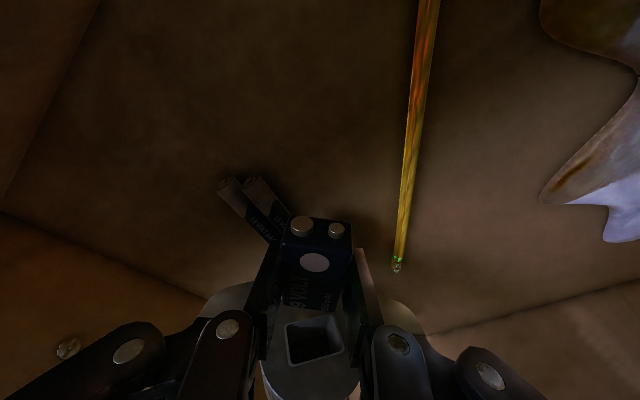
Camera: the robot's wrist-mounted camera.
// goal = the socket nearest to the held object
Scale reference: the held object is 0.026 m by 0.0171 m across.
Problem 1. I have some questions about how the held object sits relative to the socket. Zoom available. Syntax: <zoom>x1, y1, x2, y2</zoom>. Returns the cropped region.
<zoom>180, 150, 430, 400</zoom>
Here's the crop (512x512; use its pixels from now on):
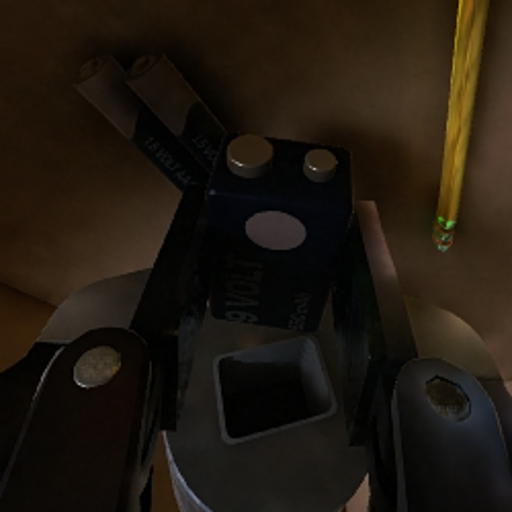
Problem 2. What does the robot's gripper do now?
Turn the held object 20.8° counterclockwise, as seen from its rear end. Shift the held object 6 mm right and 8 mm closer to the camera. Then push it straight in.
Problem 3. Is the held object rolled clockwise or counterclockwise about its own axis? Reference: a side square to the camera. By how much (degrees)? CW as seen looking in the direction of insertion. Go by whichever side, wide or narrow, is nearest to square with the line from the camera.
clockwise, 0.7°
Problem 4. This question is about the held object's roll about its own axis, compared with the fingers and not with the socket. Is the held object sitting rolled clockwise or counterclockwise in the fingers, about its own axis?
clockwise
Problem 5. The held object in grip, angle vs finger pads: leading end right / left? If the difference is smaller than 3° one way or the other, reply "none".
none
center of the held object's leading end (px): (268, 294)
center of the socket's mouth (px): (273, 384)
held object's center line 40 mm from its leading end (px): (281, 184)
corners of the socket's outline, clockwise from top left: (216, 359), (312, 336), (334, 410), (227, 441)
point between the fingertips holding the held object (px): (276, 225)
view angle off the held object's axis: 28.9°
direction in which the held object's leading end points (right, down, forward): [-0.09, 0.79, 0.60]
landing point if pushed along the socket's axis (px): (259, 348)
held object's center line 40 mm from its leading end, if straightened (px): (285, 184)
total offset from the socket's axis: 10 mm
